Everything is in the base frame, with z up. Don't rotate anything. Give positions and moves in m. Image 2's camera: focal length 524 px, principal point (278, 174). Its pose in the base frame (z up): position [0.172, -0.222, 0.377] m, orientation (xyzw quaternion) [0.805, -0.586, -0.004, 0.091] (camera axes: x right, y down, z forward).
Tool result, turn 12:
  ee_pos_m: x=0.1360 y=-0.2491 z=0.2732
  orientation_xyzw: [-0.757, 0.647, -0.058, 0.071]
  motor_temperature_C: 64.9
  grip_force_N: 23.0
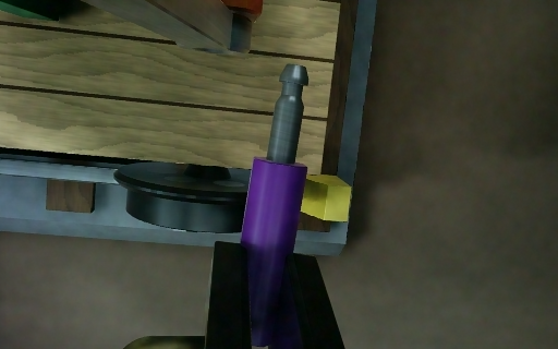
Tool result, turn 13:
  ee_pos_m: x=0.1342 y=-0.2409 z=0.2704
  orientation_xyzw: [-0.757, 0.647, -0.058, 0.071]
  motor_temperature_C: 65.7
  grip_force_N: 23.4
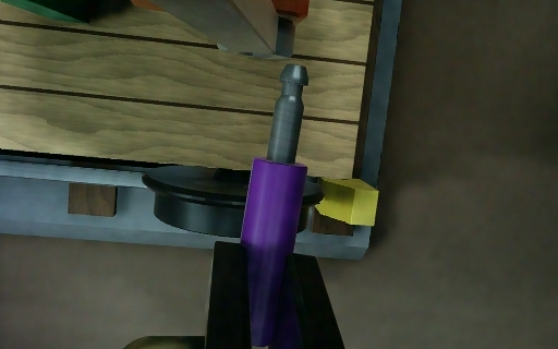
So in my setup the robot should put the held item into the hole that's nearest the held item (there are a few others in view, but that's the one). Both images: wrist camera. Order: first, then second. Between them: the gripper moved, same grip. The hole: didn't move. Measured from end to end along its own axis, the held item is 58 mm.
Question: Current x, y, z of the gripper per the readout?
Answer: x=0.1342 y=-0.2409 z=0.2704
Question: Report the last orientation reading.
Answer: [-0.757, 0.647, -0.058, 0.071]
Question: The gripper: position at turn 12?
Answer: x=0.1360 y=-0.2491 z=0.2732
